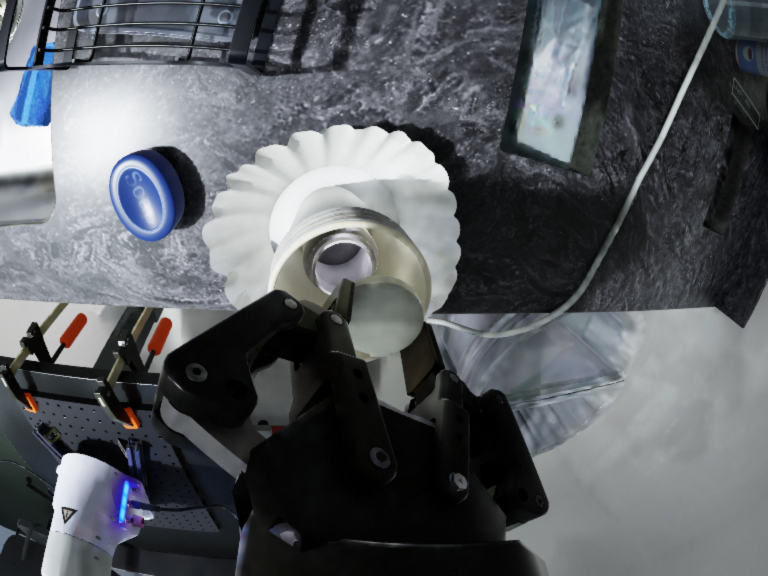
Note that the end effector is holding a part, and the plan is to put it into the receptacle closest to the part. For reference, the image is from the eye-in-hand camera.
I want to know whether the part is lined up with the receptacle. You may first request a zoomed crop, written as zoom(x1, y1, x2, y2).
zoom(250, 90, 590, 430)
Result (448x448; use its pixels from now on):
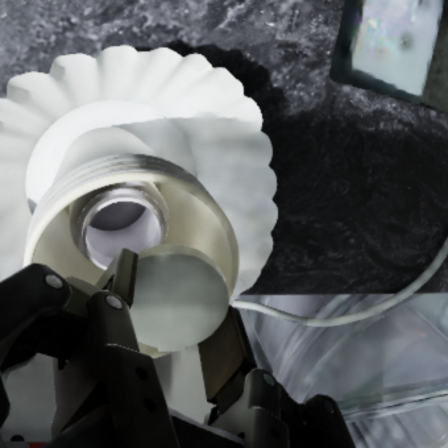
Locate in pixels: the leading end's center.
(170, 293)
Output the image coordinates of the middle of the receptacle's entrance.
(134, 279)
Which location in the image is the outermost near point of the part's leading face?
(156, 245)
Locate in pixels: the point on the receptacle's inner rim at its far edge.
(160, 351)
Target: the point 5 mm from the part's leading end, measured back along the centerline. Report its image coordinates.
(170, 301)
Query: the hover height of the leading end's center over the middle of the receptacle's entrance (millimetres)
6.6 mm
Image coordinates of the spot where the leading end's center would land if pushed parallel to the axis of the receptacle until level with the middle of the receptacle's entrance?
(166, 284)
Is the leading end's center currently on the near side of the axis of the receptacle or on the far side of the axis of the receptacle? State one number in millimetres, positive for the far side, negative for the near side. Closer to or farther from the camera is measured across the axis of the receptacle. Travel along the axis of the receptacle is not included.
7.2
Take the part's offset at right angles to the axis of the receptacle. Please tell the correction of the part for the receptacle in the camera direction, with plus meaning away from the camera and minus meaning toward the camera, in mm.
-7.2 mm
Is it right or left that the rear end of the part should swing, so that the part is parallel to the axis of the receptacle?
Right
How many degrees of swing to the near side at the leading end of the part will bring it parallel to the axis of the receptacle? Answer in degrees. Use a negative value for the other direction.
4
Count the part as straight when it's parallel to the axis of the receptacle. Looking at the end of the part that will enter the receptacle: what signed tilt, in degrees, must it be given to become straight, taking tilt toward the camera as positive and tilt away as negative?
4°
